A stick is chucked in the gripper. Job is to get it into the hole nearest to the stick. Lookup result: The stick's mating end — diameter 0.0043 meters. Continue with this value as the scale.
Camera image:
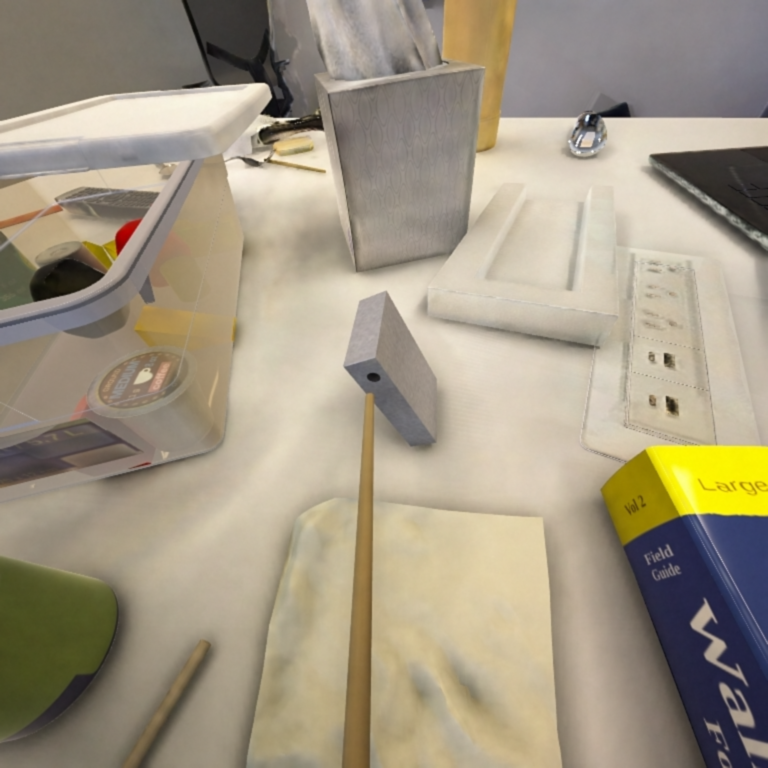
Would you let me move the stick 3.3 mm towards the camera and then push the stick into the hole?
Not yet. Tilt the stick's back end 5° left and 10° away from the camera, pivoting on its leading end. Then make that move, and guide it straight in.
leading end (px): (369, 396)
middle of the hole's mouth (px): (373, 377)
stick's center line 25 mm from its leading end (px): (368, 443)
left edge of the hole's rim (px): (366, 376)
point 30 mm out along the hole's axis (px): (363, 438)
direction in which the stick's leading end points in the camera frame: [-0.01, -0.66, 0.75]
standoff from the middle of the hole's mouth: 7.7 mm
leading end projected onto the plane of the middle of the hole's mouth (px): (372, 382)
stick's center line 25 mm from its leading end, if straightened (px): (361, 448)
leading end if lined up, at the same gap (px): (371, 391)
